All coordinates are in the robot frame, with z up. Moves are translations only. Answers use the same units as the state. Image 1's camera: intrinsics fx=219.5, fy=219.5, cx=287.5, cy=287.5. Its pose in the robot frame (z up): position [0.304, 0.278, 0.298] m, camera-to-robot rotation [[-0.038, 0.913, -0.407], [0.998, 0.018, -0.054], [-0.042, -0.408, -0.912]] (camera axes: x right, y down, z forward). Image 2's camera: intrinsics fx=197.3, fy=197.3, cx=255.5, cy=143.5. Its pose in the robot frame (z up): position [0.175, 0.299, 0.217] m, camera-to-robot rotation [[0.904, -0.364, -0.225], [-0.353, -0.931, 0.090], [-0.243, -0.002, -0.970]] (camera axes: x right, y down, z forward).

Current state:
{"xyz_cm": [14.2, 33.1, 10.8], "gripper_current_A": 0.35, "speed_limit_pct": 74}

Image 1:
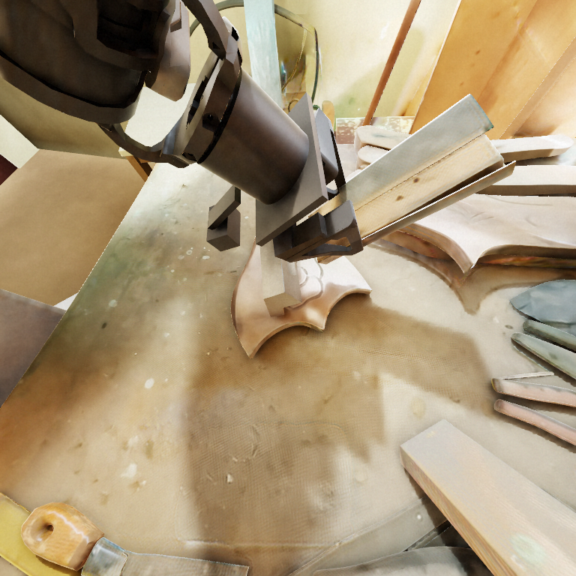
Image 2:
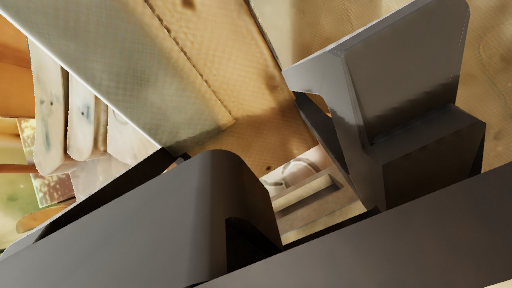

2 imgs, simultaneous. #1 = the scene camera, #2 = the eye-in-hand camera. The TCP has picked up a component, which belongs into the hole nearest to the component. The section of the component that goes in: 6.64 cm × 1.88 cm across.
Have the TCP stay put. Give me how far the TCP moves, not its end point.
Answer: [0.0, 0.0, 0.0]
